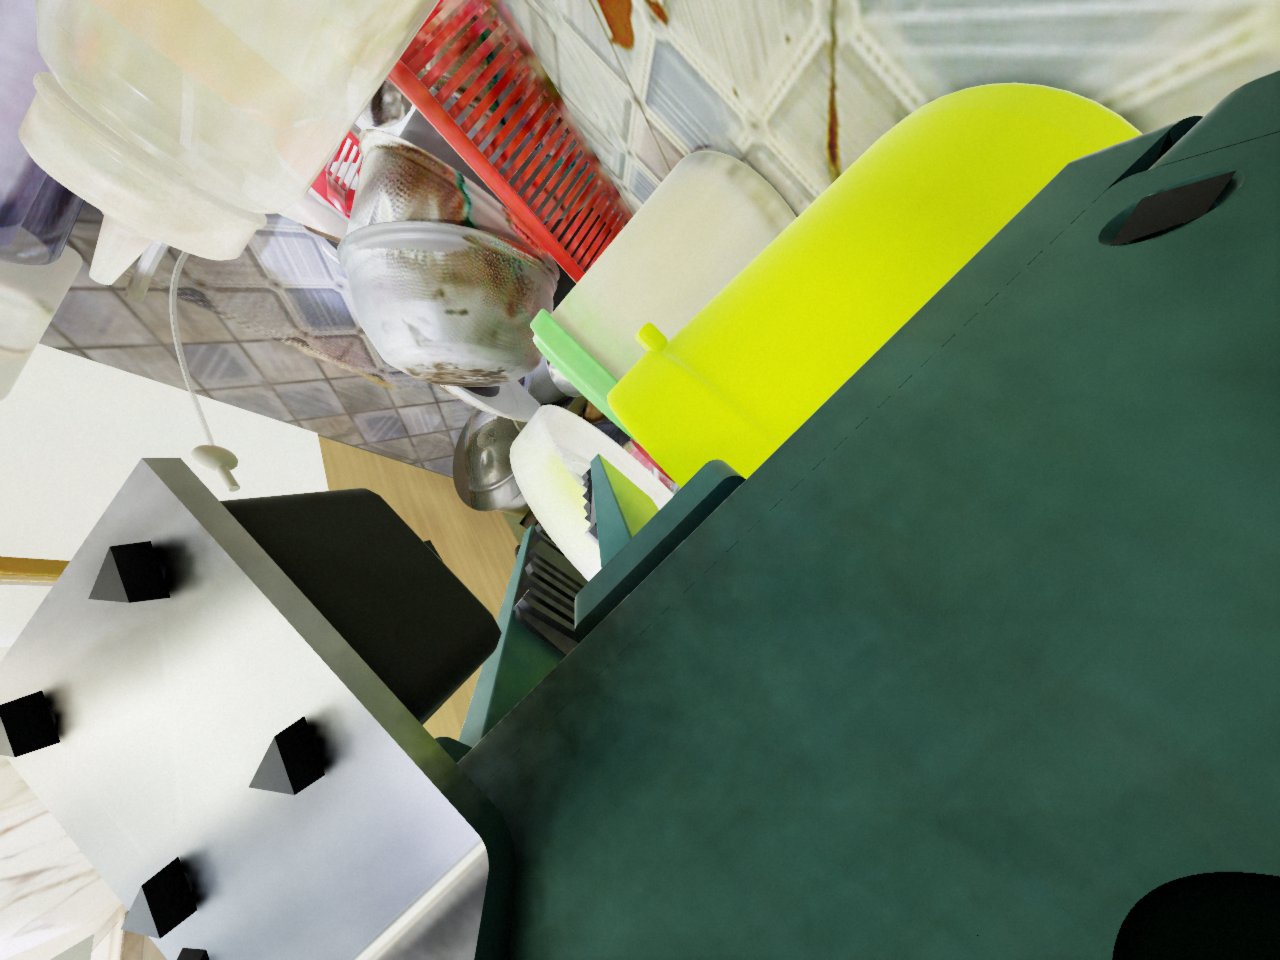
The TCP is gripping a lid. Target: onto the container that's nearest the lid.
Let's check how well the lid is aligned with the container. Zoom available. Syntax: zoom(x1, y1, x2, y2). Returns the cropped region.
zoom(440, 160, 1010, 730)
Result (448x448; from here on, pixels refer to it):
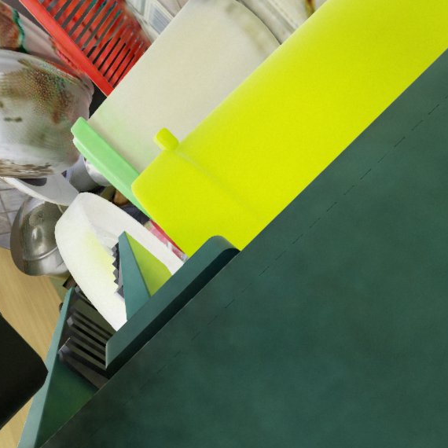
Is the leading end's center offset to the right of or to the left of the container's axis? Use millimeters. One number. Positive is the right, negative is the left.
-15.9
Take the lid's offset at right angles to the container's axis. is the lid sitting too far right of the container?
no
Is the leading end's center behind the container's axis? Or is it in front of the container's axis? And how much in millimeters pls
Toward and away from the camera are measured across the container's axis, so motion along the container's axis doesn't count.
Hard to tell from this view: probably between 7.0 mm in front and 19.0 mm behind. I'd look again from closer, or from another side.
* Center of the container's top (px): [216, 268]
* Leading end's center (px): [171, 271]
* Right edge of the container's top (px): [305, 355]
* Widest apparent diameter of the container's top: 252 px
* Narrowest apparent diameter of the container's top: 18 px
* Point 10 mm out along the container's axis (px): [203, 281]
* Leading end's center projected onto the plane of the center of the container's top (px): [195, 247]
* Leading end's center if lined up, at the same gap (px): [191, 293]
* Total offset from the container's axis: 16.7 mm
